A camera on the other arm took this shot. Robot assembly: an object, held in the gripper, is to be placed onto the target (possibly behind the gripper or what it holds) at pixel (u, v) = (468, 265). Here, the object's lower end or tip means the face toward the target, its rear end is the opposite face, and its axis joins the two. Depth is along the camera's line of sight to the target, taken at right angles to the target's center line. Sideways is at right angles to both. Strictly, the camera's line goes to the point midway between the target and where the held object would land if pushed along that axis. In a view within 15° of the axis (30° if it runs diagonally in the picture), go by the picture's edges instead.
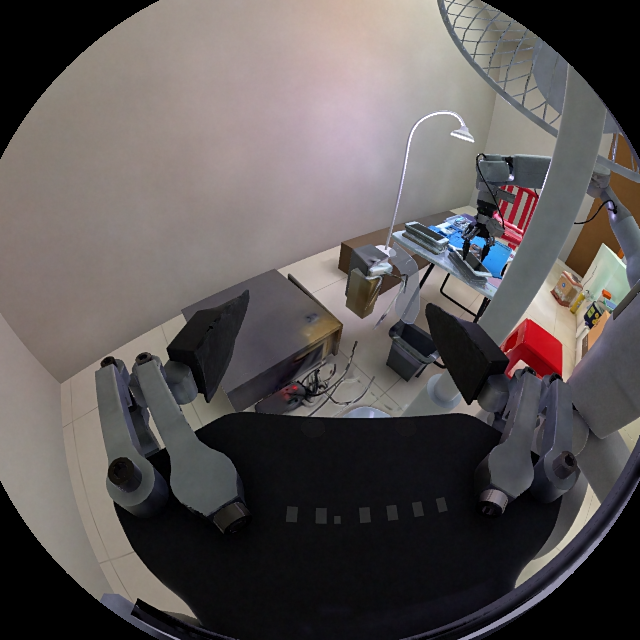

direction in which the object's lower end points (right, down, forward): [-0.07, 0.70, 0.71]
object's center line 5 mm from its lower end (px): [472, 261]
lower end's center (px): [471, 262]
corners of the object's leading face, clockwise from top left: [451, 248], [468, 251], [492, 278], [475, 276]

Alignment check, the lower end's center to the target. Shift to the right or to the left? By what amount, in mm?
Hard to tell from this view: somewhere between 11.0 mm left and 3.0 mm right. A closer look or another angle would help.
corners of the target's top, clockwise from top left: [448, 251], [465, 253], [488, 280], [471, 279]
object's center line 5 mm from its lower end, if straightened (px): [472, 261]

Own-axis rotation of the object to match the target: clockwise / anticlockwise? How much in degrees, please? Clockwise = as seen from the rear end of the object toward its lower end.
0 deg
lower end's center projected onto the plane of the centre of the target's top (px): [470, 265]
